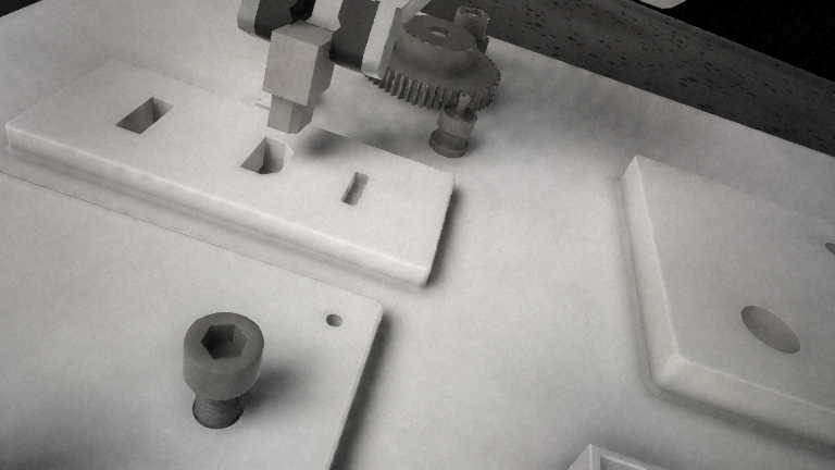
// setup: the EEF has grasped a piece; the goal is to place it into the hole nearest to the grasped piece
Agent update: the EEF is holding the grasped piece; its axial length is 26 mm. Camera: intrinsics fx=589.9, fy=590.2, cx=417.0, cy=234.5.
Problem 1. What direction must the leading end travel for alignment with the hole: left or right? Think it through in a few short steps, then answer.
Leading end at (291, 122), hole at (269, 156)
Gap along the axis ≈ 10.9 mm
Pushed straight in, it lands at (286, 153)
Its miss has a component of 16.1 px right
Scale that way ≈ 3.51 px/mm
Offset = 16.1 / 3.51 = 4.6 mm
Final answer: left

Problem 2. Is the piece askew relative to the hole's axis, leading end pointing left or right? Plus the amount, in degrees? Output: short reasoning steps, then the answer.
Leading end at (291, 122)
20 mm back along its center line: (304, 54)
If it were straight, that would be at (301, 57)
The difference has a component of 3.1 px right
At about 3.86 px/mm, that's 3.1 / 3.86 = 0.8 mm
Its back end leans asin(0.8 / 20) = 2° that way, so its leading end points left
Final answer: 2° left

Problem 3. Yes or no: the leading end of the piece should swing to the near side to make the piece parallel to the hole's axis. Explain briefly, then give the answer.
If it were straight, the piece would be seen about 59° from end-on
It's seen about 68° from end-on
Its back end leans 68 - 59 = 9° to the far side, so its leading end points to the near side
Final answer: no

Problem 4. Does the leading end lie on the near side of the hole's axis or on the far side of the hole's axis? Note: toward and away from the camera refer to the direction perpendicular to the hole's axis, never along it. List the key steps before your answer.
Leading end at (291, 122), hole at (269, 156)
Gap along the axis ≈ 10.9 mm
Pushed straight in, it lands at (286, 153)
Its miss has a component of 5.2 px to the far side
Scale that way ≈ 1.91 px/mm
Offset = 5.2 / 1.91 = 2.7 mm
Final answer: far side

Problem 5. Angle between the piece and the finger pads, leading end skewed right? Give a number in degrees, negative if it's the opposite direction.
0

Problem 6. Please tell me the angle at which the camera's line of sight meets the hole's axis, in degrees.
56

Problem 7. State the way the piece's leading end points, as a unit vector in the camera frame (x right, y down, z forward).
[-0.28, 0.83, 0.48]
